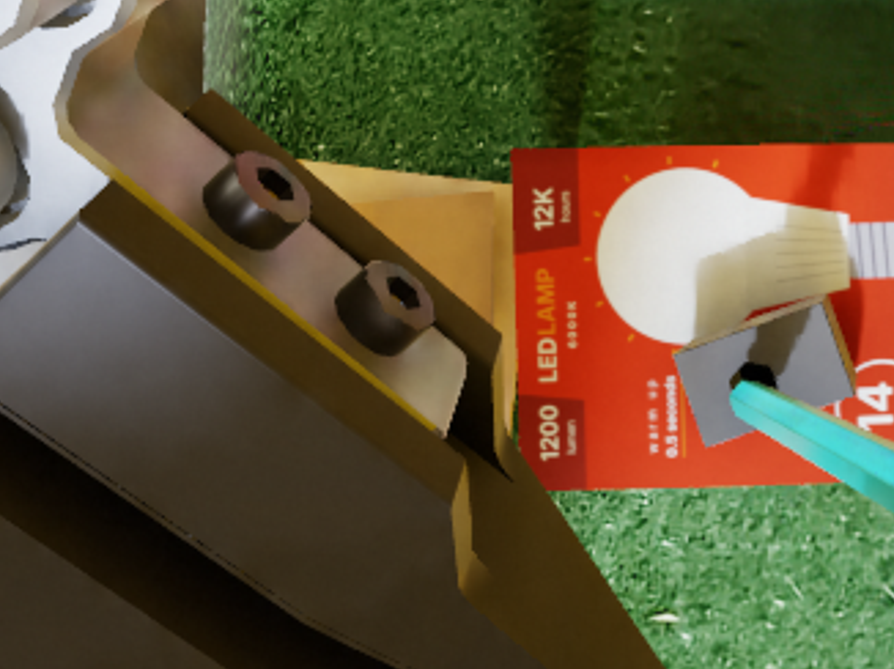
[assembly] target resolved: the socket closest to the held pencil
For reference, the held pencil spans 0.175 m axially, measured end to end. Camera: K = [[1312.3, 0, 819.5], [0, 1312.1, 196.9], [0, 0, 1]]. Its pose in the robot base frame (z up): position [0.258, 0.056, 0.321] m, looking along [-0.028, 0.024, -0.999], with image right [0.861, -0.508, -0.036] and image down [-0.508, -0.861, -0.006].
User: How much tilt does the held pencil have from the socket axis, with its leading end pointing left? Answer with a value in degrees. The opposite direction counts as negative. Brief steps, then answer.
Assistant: Leading end at (748, 398)
50 mm back along its center line: (810, 431)
If it were straight, that would be at (718, 447)
The difference has a component of 91.0 px right
At about 6.52 px/mm, that's 91.0 / 6.52 = 14.0 mm
Its back end leans asin(14.0 / 50) = 16° that way, so its leading end points left
Answer: +16
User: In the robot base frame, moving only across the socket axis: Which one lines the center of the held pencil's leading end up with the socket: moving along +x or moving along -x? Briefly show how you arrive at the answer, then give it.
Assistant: Move right ≈ 0.8 mm, along [0.86, -0.51, 0.00]
Move down in the image ≈ -2.2 mm, along [-0.51, -0.86, 0.00]
x: 0.8 × 0.86 + -2.2 × -0.51 = 1.8 mm
Answer: +x
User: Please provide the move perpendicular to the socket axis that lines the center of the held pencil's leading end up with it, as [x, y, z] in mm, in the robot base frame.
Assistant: [1.8, 1.5, 0.0]
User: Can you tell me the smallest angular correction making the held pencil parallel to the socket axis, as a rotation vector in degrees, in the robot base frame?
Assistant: [-6, -15, 0]
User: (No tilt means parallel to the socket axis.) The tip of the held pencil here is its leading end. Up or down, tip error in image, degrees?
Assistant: Down 2°
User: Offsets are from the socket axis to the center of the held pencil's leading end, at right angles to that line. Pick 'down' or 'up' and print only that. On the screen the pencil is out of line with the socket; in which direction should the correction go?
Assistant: up
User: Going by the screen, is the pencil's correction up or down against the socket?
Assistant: The correction is up on the screen.
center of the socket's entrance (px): (753, 385)
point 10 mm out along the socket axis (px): (748, 392)
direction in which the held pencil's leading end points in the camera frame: [-0.24, 0.05, 0.97]
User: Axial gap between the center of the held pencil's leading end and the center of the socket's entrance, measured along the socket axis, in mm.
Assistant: Can't tell exactly when looking along the axis: about 0 to 25 mm. A side view would help.
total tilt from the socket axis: 16°
